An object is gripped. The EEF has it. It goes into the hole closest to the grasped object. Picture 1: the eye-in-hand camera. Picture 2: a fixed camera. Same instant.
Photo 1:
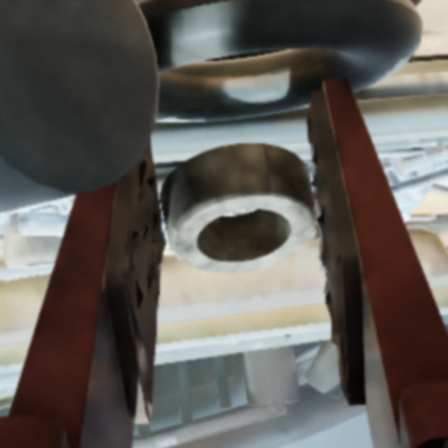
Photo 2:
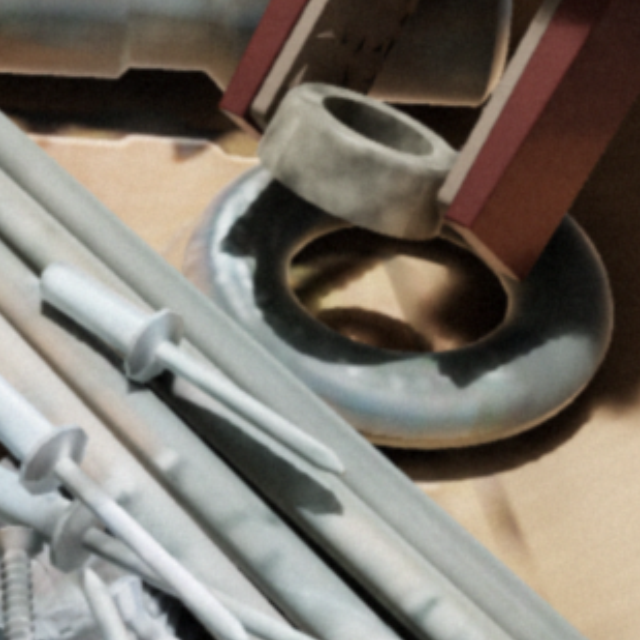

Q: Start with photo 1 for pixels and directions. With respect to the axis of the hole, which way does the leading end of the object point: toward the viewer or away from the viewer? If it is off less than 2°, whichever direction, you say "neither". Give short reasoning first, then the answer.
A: If it were straight, the object would be seen about 82° from end-on
It's seen about 56° from end-on
Its back end leans 82 - 56 = 26° toward the viewer, so its leading end points away from the viewer
So: away
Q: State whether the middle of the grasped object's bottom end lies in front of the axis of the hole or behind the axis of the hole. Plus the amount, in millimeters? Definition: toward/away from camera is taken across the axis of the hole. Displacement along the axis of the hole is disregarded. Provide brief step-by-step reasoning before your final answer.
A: Photo 1: leading end at [235, 190], hole at [248, 87]
Photo 2: leading end at [348, 189], hole at [403, 256]
Let g be the gap along the axis, d the offset away from photo 1's camera, and s the offset to the right in photo 1
s ≈ -3.9 mm
In photo 1 it looks 15.1 mm out along the axis: 0.97 g + 0.24 d = 15.1
In photo 2 it looks 6.4 mm out along the axis: 0.77 g - 0.57 d - 0.3 s = 6.4
Solving: g = 13.4 mm, d = 8.9 mm
So: 8.9 mm behind
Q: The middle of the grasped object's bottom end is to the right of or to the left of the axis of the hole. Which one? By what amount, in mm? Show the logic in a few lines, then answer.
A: Leading end at [235, 190], hole at [248, 87]
Gap along the axis ≈ 13.4 mm
Pushed straight in, it lands at [224, 104]
Its miss has a component of 26.1 px to the left
Scale that way ≈ 6.71 px/mm
Offset = 26.1 / 6.71 = 3.9 mm
So: 3.9 mm left
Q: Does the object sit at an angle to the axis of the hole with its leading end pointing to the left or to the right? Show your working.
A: Leading end at [235, 190]
10 mm back along its center line: [246, 246]
If it were straight, that would be at [243, 256]
The difference has a component of 3.8 px to the right
At about 6.83 px/mm, that's 3.8 / 6.83 = 0.6 mm
Its back end leans asin(0.6 / 10) = 3° that way, so its leading end points to the left
So: left
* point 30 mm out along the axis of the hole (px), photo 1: [276, 295]
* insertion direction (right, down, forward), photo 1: [-0.13, -0.97, 0.22]
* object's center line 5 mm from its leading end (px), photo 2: [366, 151]
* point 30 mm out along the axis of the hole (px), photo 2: [440, 53]
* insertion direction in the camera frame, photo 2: [-0.12, 0.78, 0.62]
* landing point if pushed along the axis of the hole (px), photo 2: [333, 277]
